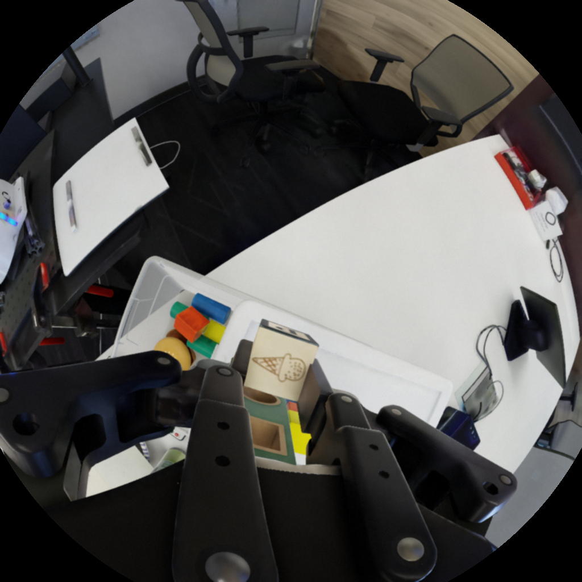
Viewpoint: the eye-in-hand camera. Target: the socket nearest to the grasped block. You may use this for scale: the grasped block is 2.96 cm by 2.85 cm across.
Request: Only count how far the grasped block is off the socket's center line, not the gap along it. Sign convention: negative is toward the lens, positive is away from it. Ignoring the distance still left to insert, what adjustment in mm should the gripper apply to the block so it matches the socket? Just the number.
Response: -3

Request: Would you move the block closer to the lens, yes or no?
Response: Yes

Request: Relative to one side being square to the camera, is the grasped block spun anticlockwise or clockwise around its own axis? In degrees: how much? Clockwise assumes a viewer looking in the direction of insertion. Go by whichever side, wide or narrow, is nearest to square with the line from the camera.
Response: Anticlockwise, 7°

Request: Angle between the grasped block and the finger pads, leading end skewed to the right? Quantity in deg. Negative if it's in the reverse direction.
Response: -3

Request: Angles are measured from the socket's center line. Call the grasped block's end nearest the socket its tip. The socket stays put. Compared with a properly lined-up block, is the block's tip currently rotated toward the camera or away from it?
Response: The tip is rotated 6° away from the camera.

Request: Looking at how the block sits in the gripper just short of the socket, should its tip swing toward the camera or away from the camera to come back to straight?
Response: Its tip should swing 6° toward the camera.

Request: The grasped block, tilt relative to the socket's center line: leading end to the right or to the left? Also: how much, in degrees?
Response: Left, 2°

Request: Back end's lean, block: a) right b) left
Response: a

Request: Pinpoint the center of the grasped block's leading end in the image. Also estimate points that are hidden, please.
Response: (268, 383)

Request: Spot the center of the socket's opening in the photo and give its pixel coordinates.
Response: (252, 429)

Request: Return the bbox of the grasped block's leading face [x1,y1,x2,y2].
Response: [239, 366, 297, 402]

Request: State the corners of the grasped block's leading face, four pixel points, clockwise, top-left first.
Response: (245, 366), (292, 382), (297, 402), (239, 384)

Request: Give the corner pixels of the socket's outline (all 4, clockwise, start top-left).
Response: (229, 410), (279, 426), (280, 451), (218, 432)

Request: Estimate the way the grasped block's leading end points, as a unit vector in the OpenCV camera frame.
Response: [-0.34, 0.94, -0.05]

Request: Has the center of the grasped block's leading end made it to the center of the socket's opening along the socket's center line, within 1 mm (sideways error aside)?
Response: No

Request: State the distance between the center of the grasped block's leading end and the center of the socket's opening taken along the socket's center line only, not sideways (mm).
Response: 29 mm

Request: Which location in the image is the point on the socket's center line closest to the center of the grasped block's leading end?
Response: (267, 384)

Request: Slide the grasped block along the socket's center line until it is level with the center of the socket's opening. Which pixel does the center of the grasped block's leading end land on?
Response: (253, 428)
